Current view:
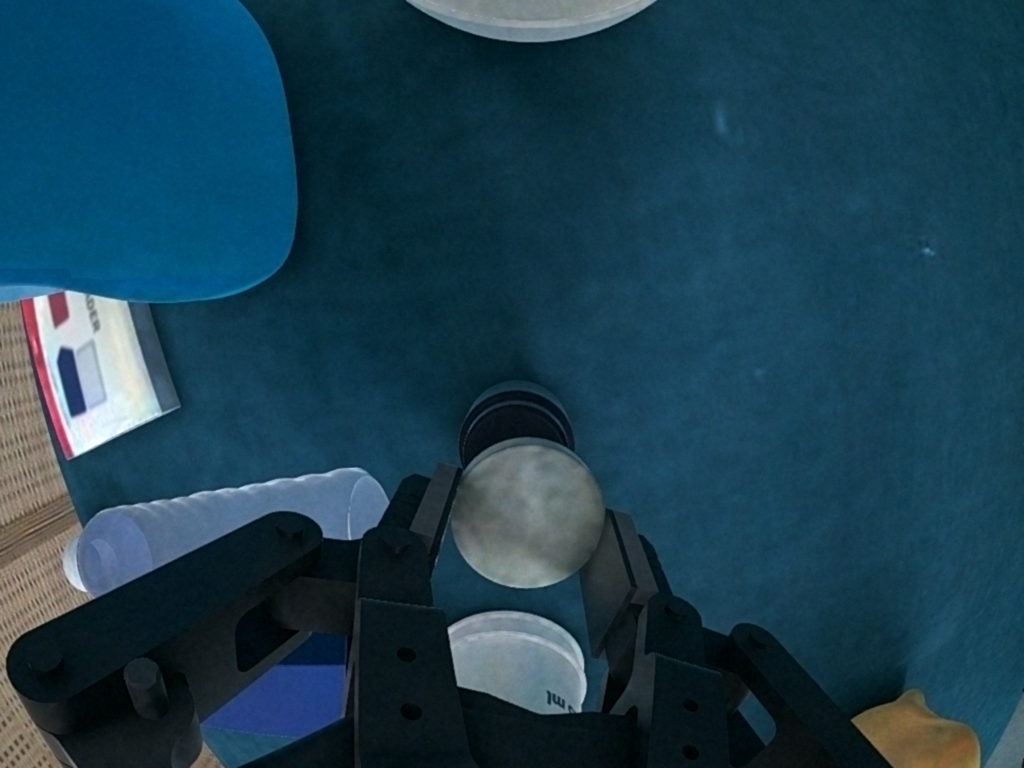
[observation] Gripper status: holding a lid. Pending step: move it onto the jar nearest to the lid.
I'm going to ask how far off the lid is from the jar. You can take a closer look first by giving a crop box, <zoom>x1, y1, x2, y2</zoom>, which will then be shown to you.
<zoom>370, 370, 680, 680</zoom>
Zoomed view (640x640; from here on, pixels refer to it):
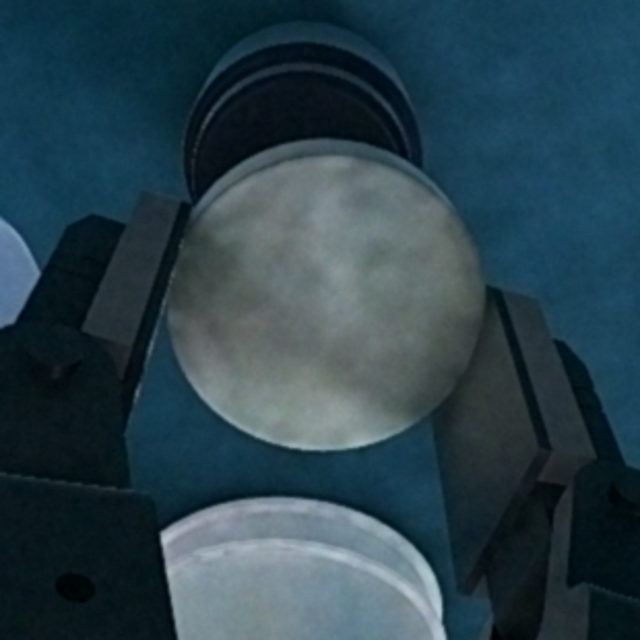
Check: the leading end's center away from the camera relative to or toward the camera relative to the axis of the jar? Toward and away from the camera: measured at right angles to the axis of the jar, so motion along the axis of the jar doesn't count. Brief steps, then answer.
Leading end at (323, 284), jar at (301, 182)
Gap along the axis ≈ 26.0 mm
Pushed straight on, it lands at (322, 216)
Its miss has a component of 34.5 px away from the camera
Scale that way ≈ 6.02 px/mm
Offset = 34.5 / 6.02 = 5.7 mm
=> Away
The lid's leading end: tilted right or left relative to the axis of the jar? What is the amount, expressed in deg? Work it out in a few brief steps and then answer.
Leading end at (323, 284)
10 mm back along its center line: (327, 310)
If it were straight, that would be at (324, 317)
The difference has a component of 3.1 px right
At about 8.09 px/mm, that's 3.1 / 8.09 = 0.4 mm
Its back end leans asin(0.4 / 10) = 2° that way, so its leading end points left
=> 2 degrees left
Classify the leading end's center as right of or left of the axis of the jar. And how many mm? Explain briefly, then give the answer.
Leading end at (323, 284), jar at (301, 182)
Gap along the axis ≈ 26.0 mm
Pushed straight on, it lands at (322, 216)
Its miss has a component of 21.2 px right
Scale that way ≈ 6.41 px/mm
Offset = 21.2 / 6.41 = 3.3 mm
=> 3.3 mm right
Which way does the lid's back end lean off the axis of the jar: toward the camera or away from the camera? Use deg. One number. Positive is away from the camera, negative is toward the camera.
-5
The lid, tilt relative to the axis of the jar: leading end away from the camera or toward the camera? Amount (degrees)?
5 degrees away
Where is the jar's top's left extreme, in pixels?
(191, 180)
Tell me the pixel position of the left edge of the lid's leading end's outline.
(173, 283)
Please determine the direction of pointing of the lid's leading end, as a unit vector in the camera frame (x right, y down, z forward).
[-0.02, -0.09, 1.00]
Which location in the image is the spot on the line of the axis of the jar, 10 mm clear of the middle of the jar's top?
(300, 203)
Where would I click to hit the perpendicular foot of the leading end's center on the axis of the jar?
(298, 244)
